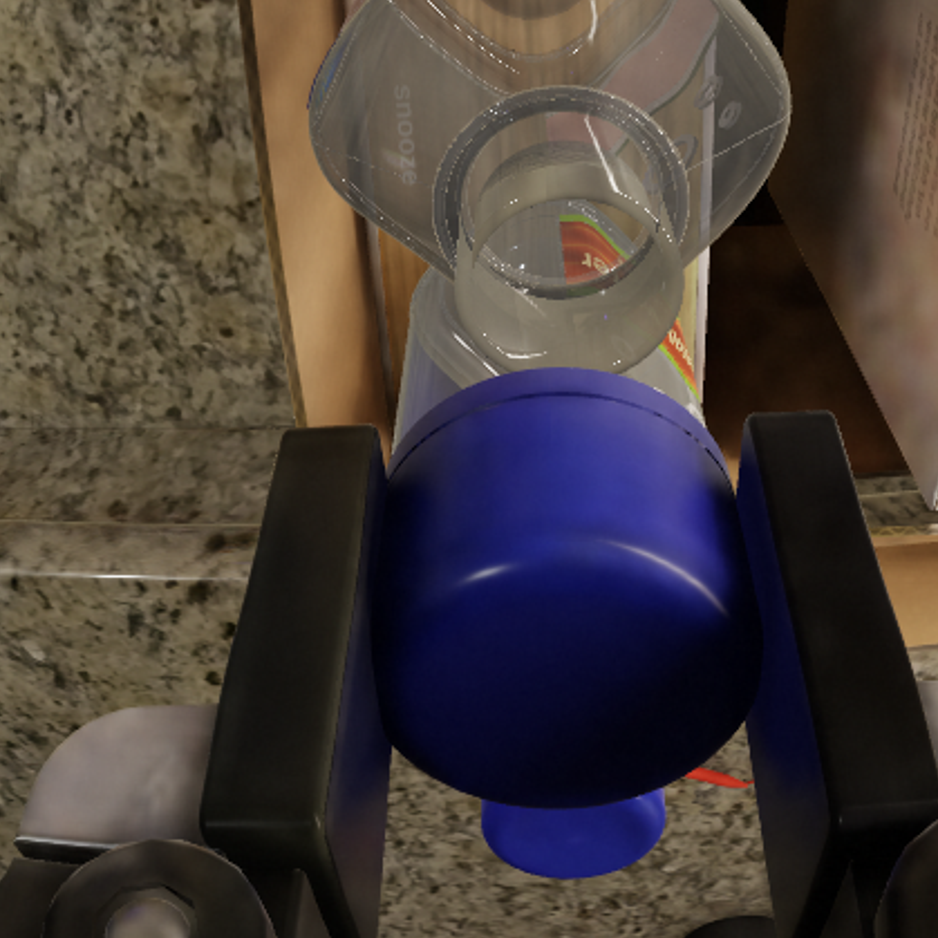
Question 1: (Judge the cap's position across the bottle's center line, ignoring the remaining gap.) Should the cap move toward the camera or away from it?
toward

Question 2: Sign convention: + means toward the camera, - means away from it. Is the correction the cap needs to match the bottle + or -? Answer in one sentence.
The correction is +.

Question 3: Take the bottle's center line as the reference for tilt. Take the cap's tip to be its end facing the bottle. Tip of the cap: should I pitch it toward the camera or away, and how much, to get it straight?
Toward, 2°

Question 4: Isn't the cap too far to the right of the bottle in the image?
No

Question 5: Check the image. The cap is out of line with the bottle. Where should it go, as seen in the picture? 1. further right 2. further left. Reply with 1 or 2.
1
